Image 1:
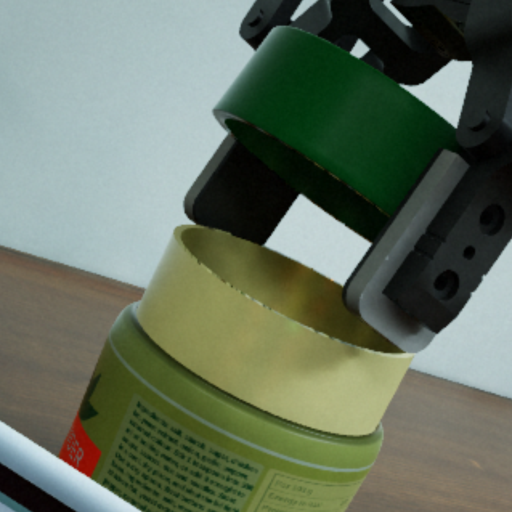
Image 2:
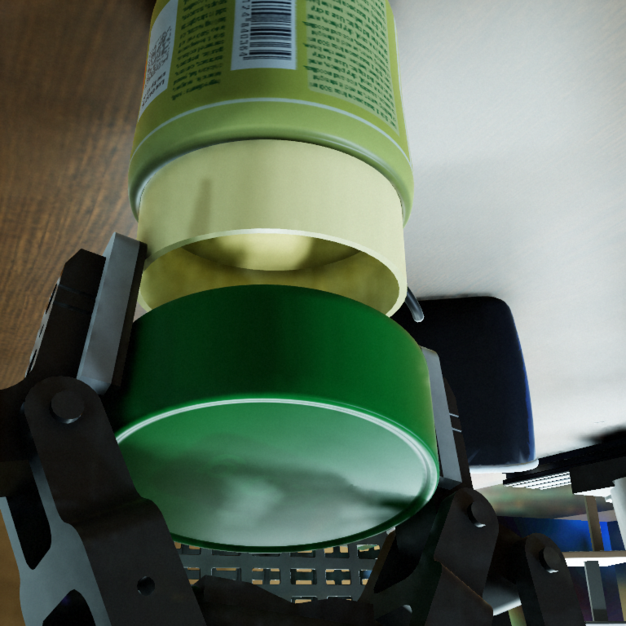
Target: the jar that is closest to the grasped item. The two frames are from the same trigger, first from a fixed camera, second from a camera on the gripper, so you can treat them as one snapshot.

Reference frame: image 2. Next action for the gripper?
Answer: Tilt the grasped item's tail end 17 deg away from the viewer, pivoting on its leading end. Then push it straight on.
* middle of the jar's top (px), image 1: [297, 289]
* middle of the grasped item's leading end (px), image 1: [339, 202]
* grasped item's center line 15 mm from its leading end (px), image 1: [377, 147]
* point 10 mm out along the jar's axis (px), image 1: [316, 250]
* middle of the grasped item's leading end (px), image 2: [268, 391]
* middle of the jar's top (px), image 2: [270, 297]
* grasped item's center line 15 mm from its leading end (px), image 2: [267, 454]
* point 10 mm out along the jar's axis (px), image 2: [270, 338]
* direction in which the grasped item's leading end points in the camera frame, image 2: [-0.02, -0.76, 0.64]
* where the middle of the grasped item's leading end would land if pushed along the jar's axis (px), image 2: [270, 298]
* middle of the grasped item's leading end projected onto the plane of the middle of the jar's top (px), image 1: [296, 289]
